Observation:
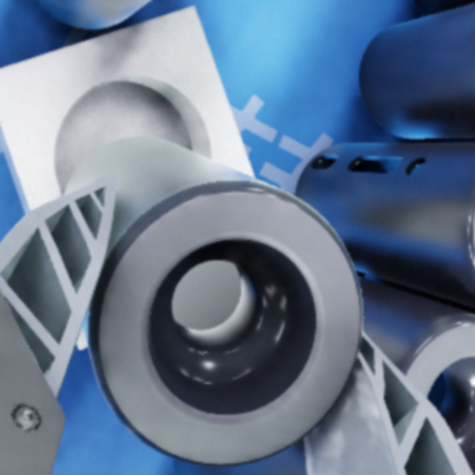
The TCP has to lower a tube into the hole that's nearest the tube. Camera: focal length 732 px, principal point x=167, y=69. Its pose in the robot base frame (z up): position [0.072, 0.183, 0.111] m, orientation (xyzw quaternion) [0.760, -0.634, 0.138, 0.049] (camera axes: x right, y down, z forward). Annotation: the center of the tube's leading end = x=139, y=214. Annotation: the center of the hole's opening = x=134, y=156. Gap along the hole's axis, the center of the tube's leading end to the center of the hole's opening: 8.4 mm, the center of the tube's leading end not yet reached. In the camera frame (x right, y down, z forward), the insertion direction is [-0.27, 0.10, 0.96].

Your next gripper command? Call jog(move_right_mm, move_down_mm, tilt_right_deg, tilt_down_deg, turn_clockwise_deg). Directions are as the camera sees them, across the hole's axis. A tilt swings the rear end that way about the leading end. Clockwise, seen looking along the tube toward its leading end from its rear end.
jog(0.2, -19.0, 5, -5, 0)
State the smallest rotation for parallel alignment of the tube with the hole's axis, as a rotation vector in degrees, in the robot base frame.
[4, 6, 0]
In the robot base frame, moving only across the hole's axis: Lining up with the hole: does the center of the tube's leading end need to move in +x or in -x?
+x
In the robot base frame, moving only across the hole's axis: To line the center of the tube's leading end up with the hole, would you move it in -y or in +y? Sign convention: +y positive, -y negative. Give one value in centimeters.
0.3
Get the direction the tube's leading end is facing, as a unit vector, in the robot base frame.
[0.10, -0.07, -0.99]
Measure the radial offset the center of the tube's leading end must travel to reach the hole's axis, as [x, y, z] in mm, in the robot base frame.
[18.8, 2.9, 0.0]
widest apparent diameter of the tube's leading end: 160 px
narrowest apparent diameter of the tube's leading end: 153 px
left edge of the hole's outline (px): x=53, y=156
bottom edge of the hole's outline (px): x=134, y=238
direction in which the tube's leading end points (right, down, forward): [-0.19, 0.01, 0.98]
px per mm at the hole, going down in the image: 2.9
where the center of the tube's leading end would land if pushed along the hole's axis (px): x=134, y=212
